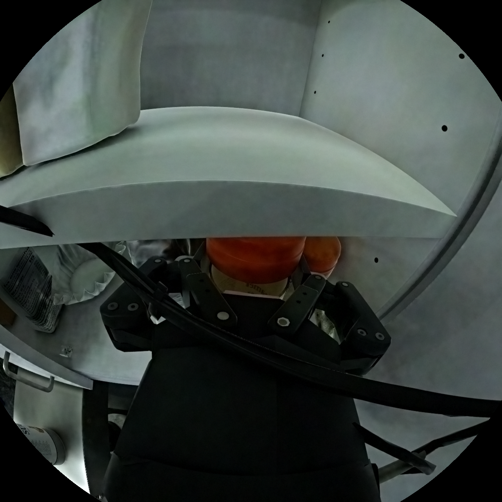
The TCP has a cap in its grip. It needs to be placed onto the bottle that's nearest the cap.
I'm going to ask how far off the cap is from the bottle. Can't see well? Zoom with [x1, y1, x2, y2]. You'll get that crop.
[150, 190, 320, 360]
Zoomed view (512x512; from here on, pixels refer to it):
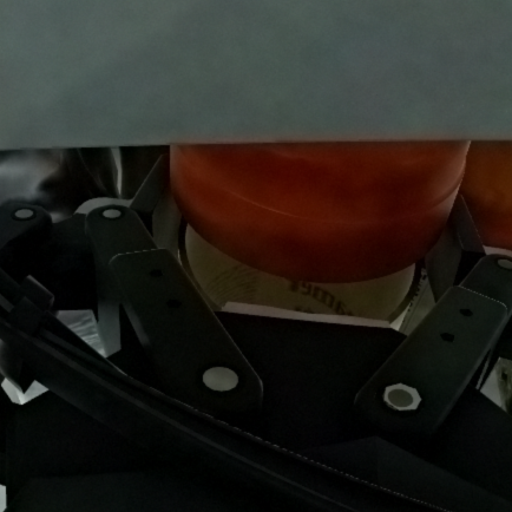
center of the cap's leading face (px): [310, 180]
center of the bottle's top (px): [301, 239]
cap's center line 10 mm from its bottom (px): [316, 149]
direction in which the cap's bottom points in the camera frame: [-0.14, 0.79, 0.60]
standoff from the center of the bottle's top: 16.3 mm
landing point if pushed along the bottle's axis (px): [302, 221]
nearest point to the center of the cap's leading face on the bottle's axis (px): [309, 198]

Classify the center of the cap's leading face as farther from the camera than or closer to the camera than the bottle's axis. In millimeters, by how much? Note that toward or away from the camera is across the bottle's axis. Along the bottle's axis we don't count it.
6.9 mm farther

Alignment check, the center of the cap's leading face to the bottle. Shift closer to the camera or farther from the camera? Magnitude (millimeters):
6.9 mm closer

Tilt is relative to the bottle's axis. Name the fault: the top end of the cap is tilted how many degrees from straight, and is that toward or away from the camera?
7 degrees away from the camera
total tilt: 7 degrees
